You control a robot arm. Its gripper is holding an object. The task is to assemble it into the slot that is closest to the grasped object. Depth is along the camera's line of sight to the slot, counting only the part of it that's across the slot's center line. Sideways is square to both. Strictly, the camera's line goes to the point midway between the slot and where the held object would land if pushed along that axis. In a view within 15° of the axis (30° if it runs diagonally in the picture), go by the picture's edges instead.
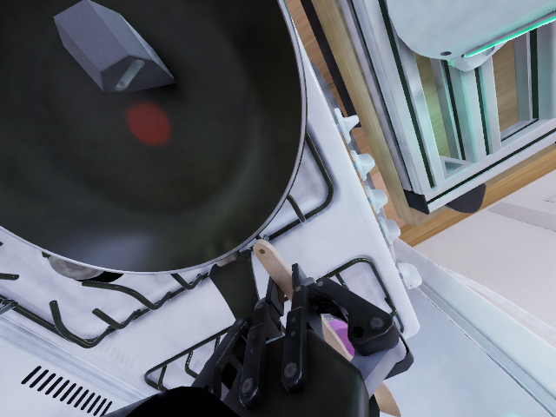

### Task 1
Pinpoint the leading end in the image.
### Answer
(257, 241)
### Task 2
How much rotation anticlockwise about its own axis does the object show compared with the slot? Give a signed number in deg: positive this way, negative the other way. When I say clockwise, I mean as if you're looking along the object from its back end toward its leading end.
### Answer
5.4
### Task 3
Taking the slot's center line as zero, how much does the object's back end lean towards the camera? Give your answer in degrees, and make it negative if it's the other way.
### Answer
2.8
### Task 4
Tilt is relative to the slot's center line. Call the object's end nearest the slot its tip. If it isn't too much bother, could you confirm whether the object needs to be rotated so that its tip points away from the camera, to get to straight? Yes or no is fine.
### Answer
No
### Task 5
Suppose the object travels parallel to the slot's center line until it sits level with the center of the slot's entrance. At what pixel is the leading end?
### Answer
(124, 78)
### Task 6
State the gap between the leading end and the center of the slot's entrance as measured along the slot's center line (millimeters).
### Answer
143.9
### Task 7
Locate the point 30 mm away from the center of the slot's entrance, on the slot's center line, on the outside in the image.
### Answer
(165, 120)
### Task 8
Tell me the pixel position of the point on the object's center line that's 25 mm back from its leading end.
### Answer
(271, 261)
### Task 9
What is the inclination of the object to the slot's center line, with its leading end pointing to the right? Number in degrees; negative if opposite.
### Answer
2.2
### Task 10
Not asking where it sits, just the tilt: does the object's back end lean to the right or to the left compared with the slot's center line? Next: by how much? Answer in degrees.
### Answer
2.2 degrees left
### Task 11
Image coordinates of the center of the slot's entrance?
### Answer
(129, 76)
